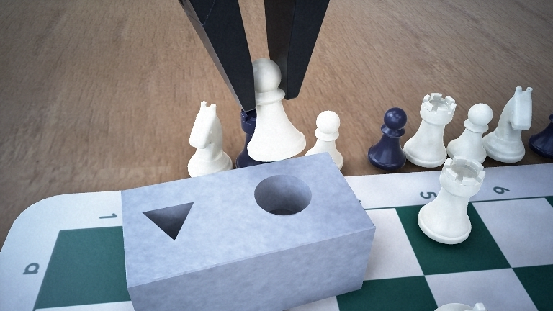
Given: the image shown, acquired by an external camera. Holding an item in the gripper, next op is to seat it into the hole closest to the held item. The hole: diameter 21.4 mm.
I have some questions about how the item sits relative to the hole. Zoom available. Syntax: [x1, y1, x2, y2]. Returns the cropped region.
[130, 10, 420, 300]
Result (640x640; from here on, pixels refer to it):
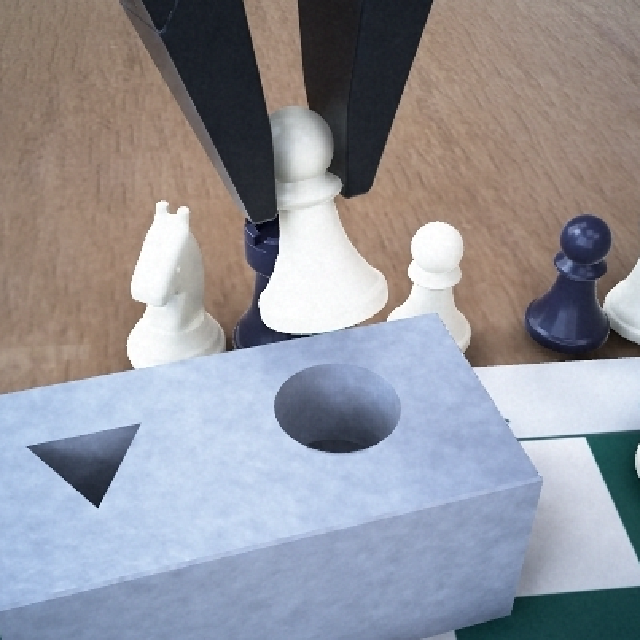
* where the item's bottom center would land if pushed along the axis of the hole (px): (323, 394)
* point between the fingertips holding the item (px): (297, 205)
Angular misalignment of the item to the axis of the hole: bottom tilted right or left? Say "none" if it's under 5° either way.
right
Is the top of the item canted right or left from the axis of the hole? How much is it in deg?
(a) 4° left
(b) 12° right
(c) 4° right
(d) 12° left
d
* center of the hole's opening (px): (337, 405)
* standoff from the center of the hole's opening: 18.7 mm
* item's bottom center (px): (325, 309)
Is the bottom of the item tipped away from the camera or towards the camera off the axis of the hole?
towards
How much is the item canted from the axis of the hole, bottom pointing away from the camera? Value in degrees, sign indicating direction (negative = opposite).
-16
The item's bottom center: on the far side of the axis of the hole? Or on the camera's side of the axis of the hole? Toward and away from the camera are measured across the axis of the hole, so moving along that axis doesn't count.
far side
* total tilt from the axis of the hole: 19°
